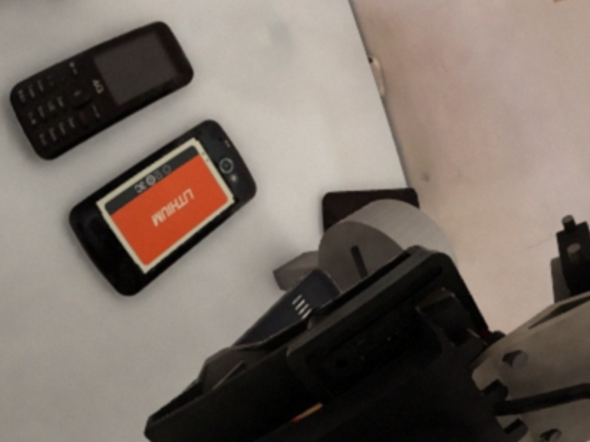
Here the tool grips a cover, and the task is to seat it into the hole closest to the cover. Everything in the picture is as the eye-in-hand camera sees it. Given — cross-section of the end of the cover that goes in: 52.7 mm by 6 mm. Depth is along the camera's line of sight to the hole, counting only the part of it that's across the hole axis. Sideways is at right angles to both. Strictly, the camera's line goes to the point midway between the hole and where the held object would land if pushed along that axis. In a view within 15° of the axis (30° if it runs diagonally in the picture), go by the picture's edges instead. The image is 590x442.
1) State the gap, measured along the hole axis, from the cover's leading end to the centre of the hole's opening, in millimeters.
18.0 mm
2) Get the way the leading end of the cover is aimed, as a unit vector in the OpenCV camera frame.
[0.59, -0.48, 0.65]
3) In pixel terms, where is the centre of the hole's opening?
[368, 286]
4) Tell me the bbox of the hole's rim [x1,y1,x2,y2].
[350, 245, 386, 323]
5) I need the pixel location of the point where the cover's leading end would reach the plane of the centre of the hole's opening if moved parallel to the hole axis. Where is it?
[361, 281]
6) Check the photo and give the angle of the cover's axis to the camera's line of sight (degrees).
59.4°
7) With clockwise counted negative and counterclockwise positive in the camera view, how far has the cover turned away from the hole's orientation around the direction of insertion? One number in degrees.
+4.6°
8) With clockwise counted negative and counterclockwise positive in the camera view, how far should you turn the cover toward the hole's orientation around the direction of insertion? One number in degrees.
-4.6°
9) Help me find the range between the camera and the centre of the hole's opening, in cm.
25.0 cm
